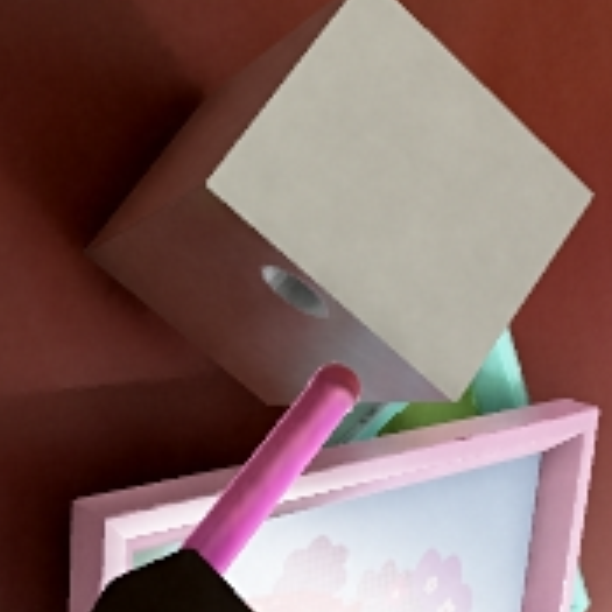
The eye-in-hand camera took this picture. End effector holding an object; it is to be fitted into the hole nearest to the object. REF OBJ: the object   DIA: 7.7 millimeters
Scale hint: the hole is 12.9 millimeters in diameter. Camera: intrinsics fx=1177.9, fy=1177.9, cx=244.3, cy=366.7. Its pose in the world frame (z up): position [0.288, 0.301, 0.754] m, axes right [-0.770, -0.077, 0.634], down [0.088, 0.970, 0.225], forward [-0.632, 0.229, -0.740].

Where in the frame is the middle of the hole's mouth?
(293, 291)
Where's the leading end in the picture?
(343, 377)
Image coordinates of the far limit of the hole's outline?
(288, 301)
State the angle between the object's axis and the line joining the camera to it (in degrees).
56 degrees
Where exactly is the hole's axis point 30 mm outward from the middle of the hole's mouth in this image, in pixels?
(193, 430)
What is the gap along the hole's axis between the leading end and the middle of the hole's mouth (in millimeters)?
13 mm
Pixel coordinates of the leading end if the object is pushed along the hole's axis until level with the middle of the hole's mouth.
(388, 313)
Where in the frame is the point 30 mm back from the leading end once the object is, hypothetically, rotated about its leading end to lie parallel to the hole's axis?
(233, 536)
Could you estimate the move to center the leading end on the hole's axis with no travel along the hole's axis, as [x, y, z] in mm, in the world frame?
[-0.6, 0.6, -23.0]
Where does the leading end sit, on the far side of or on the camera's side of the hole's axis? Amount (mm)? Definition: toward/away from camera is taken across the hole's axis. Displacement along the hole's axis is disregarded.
Camera's side, 18 mm
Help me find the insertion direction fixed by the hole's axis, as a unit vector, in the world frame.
[-0.66, -0.75, 0.00]
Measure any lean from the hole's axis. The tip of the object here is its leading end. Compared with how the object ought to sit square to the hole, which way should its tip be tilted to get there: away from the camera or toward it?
Toward it
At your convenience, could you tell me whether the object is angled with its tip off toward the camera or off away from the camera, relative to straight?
Away
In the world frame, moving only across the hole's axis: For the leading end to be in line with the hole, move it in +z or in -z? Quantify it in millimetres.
-z, 23 mm
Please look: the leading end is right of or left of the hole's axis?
Right
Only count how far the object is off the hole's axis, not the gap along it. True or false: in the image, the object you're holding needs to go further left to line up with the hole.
True
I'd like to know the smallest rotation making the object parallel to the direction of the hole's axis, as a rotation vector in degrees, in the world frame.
[-8, 7, 14]
